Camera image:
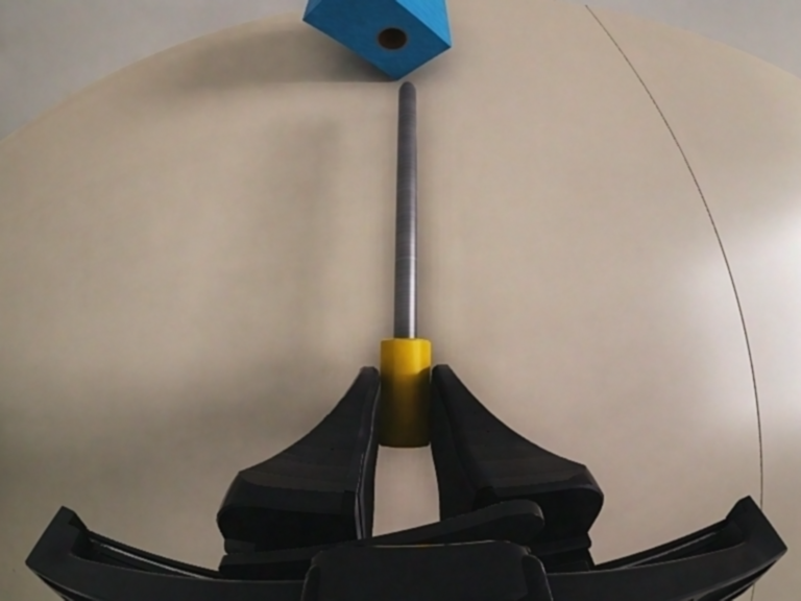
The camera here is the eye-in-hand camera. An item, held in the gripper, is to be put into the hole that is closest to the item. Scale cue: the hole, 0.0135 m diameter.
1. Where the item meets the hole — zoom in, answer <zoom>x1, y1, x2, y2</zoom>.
<zoom>340, 0, 480, 140</zoom>
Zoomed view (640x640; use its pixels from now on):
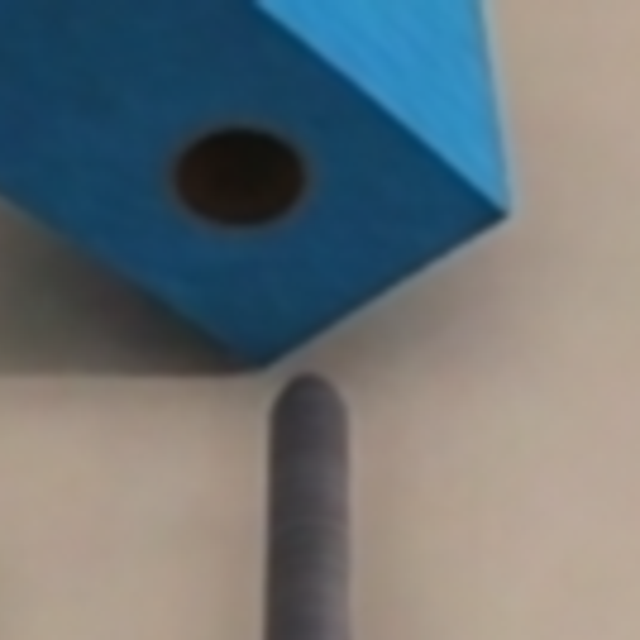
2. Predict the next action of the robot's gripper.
Shift the item 7.2 mm left and 6.8 mm towards the camera. Then slide it straight in.
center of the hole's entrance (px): [239, 178]
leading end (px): [309, 389]
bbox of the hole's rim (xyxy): [175, 130, 303, 224]
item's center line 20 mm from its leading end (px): [308, 533]
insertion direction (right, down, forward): [0.00, -0.97, 0.22]
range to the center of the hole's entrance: 19.5 cm
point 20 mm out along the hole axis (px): [236, 294]
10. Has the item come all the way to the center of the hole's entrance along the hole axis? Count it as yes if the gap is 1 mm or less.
no
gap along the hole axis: 27.2 mm
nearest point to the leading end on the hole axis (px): [235, 341]
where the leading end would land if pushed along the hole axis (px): [307, 225]
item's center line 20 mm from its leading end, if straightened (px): [311, 535]
